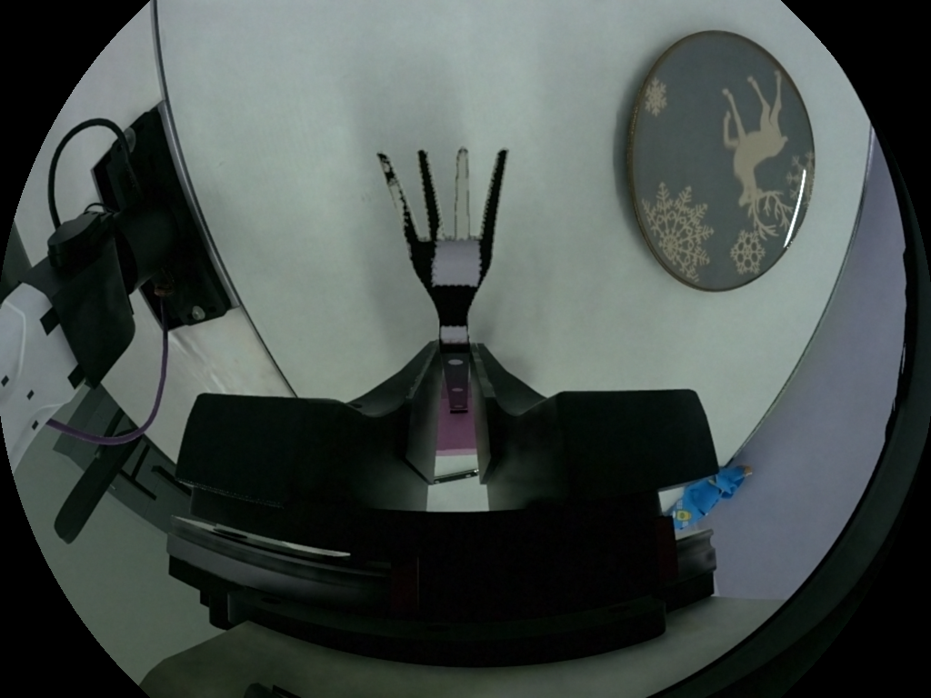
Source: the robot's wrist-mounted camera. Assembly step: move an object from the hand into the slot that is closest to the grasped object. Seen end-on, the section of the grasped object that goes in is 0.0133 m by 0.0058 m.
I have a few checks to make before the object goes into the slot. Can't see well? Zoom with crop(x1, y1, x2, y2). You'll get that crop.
crop(400, 360, 500, 460)
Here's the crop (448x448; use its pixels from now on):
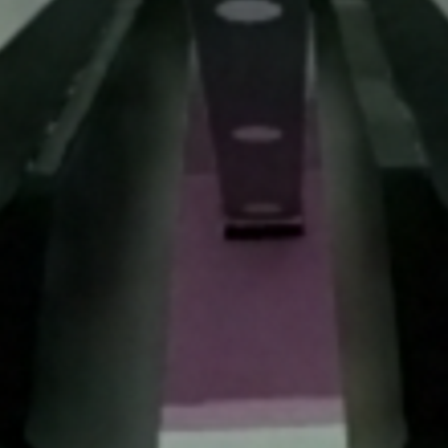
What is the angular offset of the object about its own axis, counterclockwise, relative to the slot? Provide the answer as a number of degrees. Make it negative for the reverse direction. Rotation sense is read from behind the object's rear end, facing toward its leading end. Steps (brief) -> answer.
Across its leading end, its midline runs from (238, 207) to (287, 207)
Matched to the slot, that would run from (238, 208) to (287, 206)
So it's rolled about 2° clockwise
Answer: -2
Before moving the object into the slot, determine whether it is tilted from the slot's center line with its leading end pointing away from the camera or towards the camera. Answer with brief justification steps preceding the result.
Leading end at (263, 207)
50 mm back along its center line: (258, 129)
If it were straight, that would be at (253, 109)
The difference has a component of 20.4 px towards the camera
At about 6.94 px/mm, that's 20.4 / 6.94 = 2.9 mm
Its rear end leans asin(2.9 / 50) = 3° that way, so its leading end points away from the camera
Answer: Away
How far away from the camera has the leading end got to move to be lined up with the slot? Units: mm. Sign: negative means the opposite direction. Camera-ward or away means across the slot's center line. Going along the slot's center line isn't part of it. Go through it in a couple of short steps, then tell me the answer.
Leading end at (263, 207), slot at (261, 218)
Gap along the axis ≈ 0.8 mm
Pushed straight in, it lands at (263, 209)
Its miss has a component of 9.6 px away from the camera
Scale that way ≈ 5.68 px/mm
Offset = 9.6 / 5.68 = 1.7 mm
Answer: -1.7
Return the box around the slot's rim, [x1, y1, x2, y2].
[217, 196, 306, 241]
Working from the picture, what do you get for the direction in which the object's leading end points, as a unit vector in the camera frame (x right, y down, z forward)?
[-0.01, 0.38, 0.92]
